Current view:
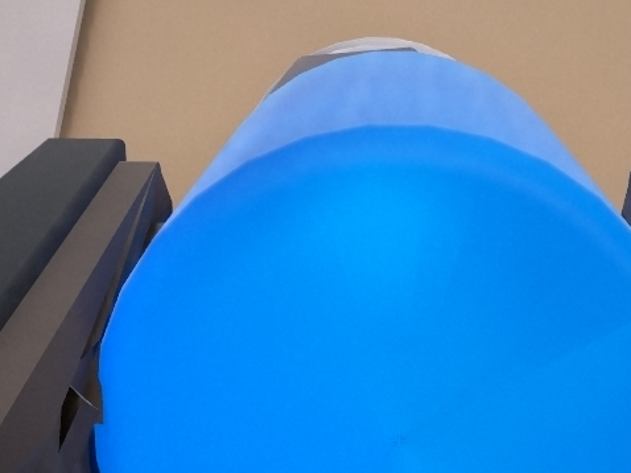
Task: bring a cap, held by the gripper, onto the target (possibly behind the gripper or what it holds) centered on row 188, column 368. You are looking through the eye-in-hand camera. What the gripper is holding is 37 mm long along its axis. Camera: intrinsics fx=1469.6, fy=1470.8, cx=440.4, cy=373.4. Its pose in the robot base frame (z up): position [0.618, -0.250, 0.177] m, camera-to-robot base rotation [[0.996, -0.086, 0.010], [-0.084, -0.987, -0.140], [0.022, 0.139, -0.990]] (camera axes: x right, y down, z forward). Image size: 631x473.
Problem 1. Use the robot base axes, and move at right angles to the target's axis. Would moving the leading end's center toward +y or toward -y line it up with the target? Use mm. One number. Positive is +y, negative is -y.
+3.6
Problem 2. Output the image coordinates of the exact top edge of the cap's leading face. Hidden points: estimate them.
[394, 49]
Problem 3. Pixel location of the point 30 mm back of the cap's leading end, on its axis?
[397, 385]
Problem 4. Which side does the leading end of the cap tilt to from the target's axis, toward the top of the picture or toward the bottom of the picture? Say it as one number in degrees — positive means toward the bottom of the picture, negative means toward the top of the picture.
-9
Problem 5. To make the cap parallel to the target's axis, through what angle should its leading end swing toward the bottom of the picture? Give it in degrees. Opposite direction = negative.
+9
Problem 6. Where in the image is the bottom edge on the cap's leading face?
[395, 426]
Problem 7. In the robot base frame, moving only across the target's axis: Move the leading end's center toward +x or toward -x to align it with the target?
-x
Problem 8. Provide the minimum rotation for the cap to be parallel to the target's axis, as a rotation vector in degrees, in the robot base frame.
[-9, 0, 0]
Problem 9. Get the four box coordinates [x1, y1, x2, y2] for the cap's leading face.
[203, 50, 584, 425]
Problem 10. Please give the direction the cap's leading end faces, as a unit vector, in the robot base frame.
[0.00, 0.15, -0.99]
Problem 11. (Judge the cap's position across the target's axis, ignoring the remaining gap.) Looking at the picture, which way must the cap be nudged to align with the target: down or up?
Up
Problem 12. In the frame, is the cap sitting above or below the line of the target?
Below
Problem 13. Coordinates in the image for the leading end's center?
[394, 244]
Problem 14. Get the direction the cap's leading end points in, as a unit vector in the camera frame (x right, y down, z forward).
[-0.03, -0.29, 0.96]
